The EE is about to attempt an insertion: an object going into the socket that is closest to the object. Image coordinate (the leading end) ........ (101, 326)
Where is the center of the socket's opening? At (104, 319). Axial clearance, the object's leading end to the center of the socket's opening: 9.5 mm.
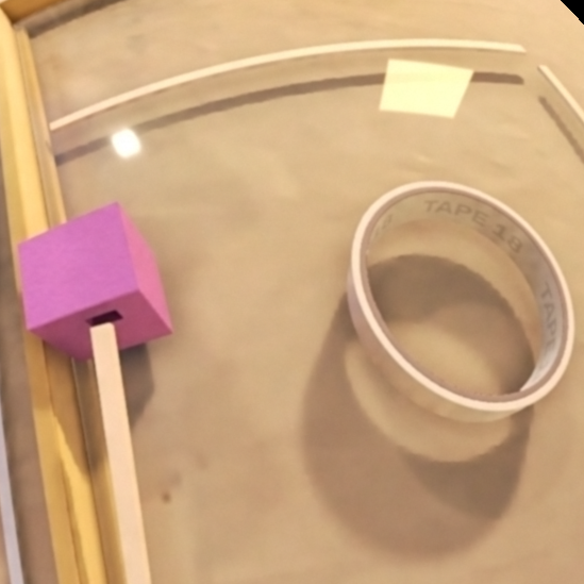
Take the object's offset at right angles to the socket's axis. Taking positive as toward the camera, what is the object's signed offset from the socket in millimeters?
+14.1 mm
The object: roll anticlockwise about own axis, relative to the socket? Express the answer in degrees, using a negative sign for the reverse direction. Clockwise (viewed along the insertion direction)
1
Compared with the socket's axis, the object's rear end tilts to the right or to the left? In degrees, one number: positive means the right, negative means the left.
0
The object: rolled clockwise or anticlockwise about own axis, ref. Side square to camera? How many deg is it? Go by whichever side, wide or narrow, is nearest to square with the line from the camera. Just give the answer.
anticlockwise, 20°
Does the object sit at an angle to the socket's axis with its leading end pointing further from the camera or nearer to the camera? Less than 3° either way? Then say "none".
nearer
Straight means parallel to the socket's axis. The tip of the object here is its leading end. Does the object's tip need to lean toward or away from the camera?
It needs to lean away from the camera.
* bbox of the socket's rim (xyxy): [83, 309, 124, 328]
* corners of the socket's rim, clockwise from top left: (83, 320), (115, 309), (124, 318), (93, 328)
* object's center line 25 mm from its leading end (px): (117, 414)
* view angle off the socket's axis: 63°
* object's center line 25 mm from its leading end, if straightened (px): (116, 411)
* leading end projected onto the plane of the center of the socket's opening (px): (96, 297)
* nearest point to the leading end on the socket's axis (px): (109, 346)
